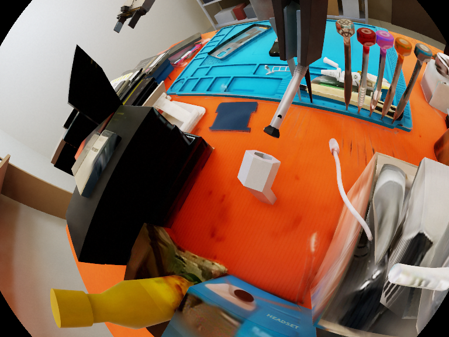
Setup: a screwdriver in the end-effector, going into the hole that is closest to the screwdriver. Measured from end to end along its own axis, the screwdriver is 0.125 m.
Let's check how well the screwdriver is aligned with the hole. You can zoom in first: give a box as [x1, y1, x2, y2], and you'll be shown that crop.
[210, 70, 320, 180]
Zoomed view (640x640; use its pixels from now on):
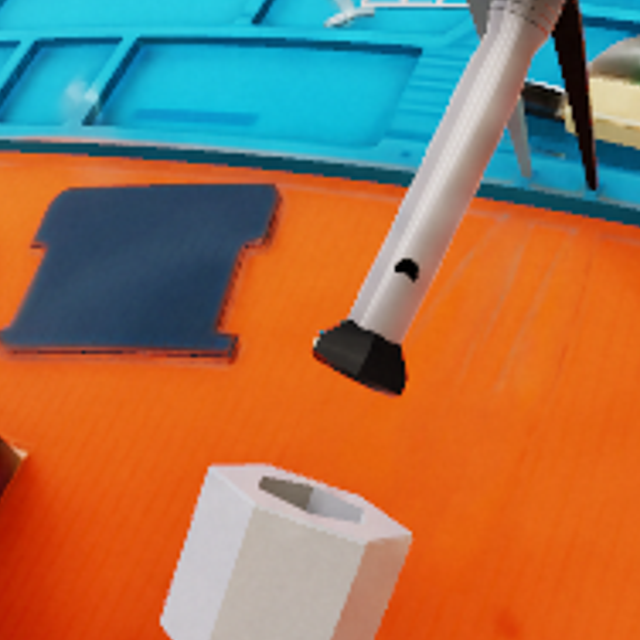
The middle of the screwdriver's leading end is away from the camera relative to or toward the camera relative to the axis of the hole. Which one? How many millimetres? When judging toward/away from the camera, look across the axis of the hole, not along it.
Hard to tell from this view: somewhere between 1.0 mm toward and 9.0 mm away. I'd look again from closer, or from another side.
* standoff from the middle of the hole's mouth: 18.2 mm
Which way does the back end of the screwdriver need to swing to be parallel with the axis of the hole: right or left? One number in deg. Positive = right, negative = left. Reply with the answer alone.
-8.3
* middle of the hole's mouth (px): (312, 499)
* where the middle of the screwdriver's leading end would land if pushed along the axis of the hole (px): (311, 498)
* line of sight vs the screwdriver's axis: 85.4°
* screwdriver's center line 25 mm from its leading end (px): (431, 213)
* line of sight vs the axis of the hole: 77.6°
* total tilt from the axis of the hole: 8.3°
